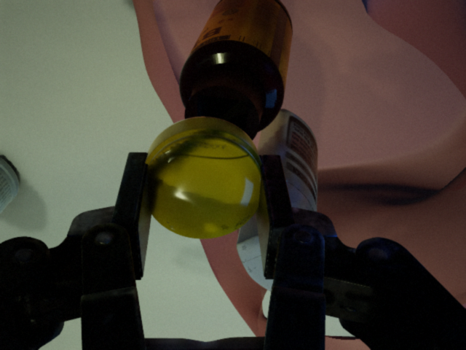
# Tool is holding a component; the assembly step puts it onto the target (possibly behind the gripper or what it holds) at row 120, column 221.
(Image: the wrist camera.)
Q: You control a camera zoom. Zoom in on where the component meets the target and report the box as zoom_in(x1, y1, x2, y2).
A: zoom_in(90, 20, 350, 280)
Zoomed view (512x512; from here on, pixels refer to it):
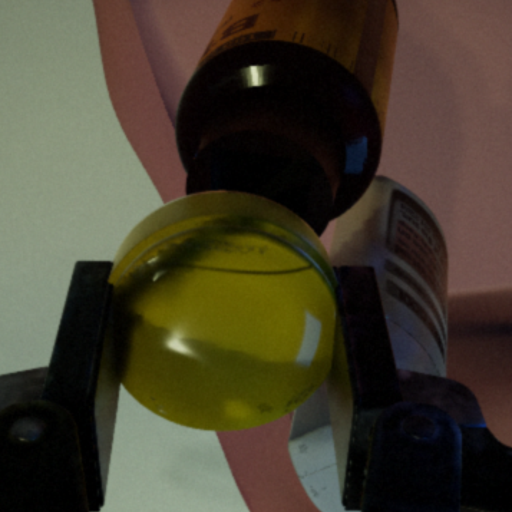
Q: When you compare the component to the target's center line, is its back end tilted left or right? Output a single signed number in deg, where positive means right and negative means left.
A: 10
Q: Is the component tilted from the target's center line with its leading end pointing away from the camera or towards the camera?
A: away
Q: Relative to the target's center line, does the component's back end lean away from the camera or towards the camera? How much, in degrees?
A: towards, 10°
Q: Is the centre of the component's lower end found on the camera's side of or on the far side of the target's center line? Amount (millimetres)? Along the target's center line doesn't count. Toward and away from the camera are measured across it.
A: camera's side, 3.8 mm
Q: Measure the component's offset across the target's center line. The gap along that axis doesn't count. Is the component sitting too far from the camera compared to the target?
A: No
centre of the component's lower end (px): (222, 295)
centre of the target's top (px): (258, 198)
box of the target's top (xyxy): [186, 130, 332, 259]
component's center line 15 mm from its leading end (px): (223, 340)
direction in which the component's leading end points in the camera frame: [-0.07, -0.51, 0.86]
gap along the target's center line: 39.9 mm
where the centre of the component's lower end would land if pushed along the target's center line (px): (259, 182)
